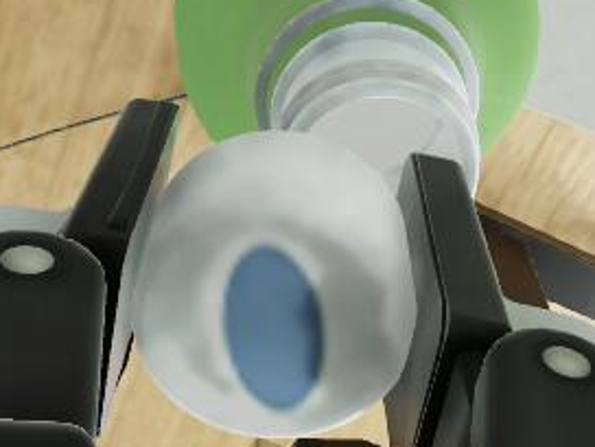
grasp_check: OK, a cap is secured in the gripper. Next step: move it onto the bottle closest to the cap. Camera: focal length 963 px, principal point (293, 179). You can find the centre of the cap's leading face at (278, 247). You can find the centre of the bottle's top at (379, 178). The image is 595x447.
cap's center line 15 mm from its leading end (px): (274, 320)
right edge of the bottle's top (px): (481, 173)
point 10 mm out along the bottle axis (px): (384, 216)
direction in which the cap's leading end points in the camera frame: [0.02, -0.44, 0.90]
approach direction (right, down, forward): [0.01, -0.46, 0.89]
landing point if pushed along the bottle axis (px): (281, 194)
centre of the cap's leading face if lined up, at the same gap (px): (386, 229)
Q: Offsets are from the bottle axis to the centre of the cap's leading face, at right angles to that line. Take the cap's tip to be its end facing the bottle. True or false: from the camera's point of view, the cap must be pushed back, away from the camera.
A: False
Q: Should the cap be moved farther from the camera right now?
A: No
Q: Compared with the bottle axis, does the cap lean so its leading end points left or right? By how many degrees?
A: 0°
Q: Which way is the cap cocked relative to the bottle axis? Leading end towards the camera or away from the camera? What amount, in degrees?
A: away, 1°
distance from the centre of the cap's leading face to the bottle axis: 12.8 mm
